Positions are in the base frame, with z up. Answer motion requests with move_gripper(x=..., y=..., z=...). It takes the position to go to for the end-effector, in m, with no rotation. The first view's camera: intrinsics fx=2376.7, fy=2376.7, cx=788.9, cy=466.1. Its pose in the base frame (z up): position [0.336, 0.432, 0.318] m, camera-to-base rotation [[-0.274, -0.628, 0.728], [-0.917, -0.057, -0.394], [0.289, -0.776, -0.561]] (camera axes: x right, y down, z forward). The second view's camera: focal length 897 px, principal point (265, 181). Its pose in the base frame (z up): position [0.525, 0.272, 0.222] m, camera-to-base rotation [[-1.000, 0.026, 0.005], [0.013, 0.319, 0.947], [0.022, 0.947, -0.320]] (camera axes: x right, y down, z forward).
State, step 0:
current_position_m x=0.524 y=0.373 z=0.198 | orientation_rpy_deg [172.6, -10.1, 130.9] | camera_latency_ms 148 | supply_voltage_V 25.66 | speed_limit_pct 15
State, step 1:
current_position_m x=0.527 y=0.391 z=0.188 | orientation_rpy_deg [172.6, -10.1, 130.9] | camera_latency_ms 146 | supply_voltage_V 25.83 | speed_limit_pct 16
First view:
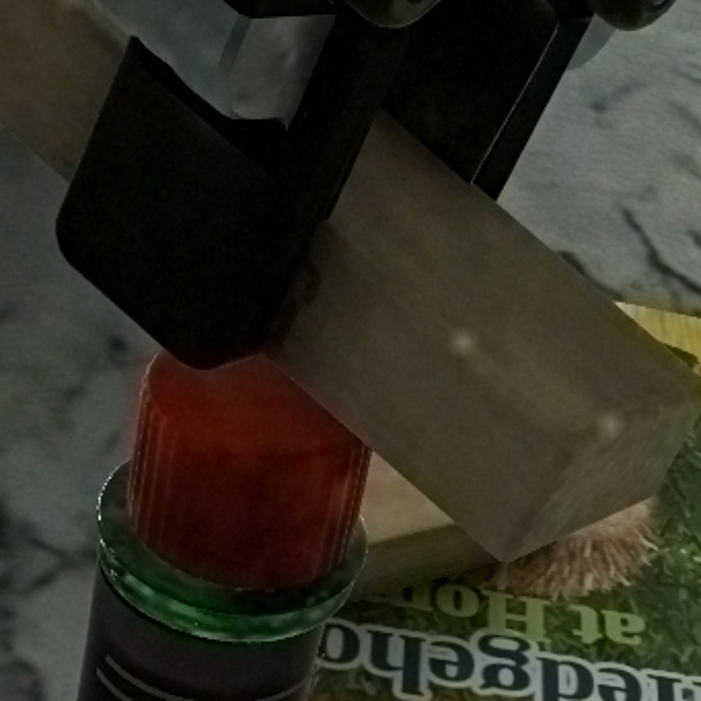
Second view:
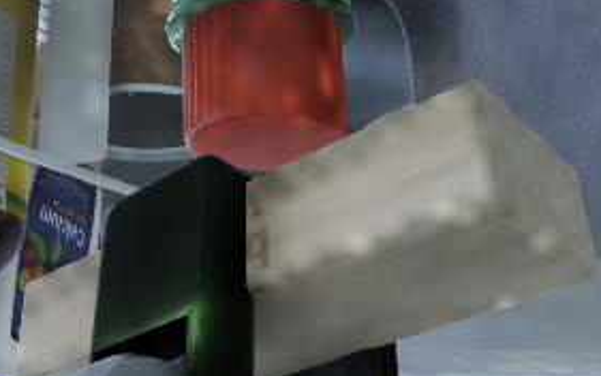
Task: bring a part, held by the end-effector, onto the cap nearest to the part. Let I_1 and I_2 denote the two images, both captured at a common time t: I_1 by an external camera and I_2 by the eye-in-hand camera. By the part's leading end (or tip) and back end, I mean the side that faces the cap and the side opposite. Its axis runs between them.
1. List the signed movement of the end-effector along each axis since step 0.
x=0.003 y=0.018 z=-0.010
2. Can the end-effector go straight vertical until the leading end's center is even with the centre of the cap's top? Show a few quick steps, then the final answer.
Now at x=0.527 y=0.391 z=0.188
Move by x=0.000 y=0.000 z=-0.012
x: 0.527 + 0.000 = 0.527
y: 0.391 + 0.000 = 0.391
z: 0.188 - 0.012 = 0.176
Answer: move_gripper(x=0.527, y=0.391, z=0.176)
